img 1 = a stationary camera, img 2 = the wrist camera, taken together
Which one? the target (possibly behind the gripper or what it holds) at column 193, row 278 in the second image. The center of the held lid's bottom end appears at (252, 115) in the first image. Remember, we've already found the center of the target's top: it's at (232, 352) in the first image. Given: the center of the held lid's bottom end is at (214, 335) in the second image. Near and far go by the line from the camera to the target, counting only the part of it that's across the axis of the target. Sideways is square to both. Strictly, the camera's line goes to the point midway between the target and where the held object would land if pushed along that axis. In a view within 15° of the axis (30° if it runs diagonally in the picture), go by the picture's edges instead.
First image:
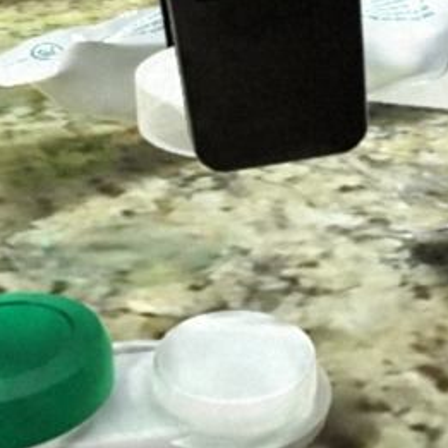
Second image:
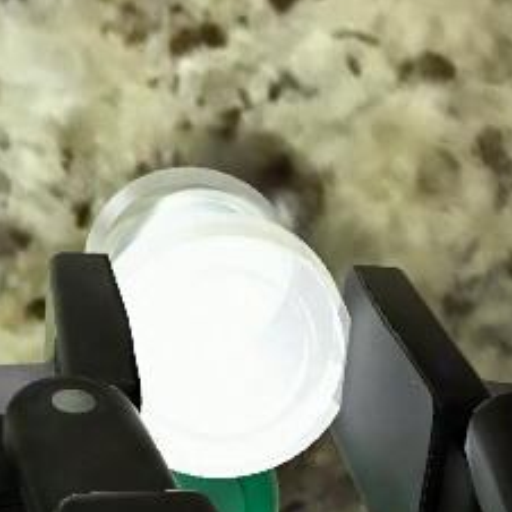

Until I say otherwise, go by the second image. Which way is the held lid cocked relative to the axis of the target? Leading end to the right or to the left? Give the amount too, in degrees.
0°
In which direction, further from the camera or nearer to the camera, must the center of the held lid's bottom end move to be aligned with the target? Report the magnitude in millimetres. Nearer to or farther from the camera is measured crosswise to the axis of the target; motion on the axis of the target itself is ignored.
4.4 mm further
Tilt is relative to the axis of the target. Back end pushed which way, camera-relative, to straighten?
Toward the camera.
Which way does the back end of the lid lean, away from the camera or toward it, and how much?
Away from the camera, 4 degrees.
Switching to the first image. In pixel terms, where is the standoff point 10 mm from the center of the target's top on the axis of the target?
(231, 296)
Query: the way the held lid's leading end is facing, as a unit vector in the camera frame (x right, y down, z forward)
[0.04, 0.88, 0.47]
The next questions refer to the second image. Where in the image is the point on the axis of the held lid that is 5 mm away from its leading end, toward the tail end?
(221, 351)
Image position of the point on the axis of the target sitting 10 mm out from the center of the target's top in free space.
(200, 298)
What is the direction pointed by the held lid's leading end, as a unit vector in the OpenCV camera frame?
[0.01, -0.28, 0.96]
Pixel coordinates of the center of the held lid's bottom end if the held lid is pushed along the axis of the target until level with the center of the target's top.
(183, 252)
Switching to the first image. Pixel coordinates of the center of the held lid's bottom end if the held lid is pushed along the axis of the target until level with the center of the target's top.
(256, 343)
